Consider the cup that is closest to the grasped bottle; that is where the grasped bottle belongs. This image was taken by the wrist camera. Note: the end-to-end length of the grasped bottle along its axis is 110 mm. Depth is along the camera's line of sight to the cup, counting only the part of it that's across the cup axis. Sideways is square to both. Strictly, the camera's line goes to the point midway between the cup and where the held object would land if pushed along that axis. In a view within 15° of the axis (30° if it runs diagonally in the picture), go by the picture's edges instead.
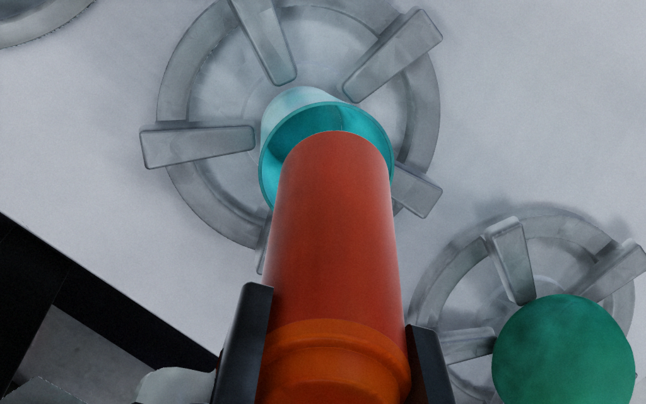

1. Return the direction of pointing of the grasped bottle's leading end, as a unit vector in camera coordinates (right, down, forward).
[-0.01, -0.51, 0.86]
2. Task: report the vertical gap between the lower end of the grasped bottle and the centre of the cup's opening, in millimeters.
16.2
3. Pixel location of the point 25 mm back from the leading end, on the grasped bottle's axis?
(336, 219)
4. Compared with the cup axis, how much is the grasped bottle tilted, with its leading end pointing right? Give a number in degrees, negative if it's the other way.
13
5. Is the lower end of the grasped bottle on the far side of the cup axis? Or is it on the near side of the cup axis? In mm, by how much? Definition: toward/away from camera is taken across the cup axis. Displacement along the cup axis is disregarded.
2.1 mm to the near side
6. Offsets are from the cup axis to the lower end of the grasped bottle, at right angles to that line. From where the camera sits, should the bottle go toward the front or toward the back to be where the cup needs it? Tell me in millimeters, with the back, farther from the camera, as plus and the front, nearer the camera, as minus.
+2.1 mm
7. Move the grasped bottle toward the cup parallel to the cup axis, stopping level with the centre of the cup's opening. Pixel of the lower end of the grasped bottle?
(326, 164)
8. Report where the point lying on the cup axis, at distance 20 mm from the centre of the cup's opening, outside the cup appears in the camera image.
(337, 188)
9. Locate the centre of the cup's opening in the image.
(327, 170)
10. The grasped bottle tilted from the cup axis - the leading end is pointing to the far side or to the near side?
Near side
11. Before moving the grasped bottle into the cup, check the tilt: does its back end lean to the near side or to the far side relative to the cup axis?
Far side
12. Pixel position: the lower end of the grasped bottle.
(334, 178)
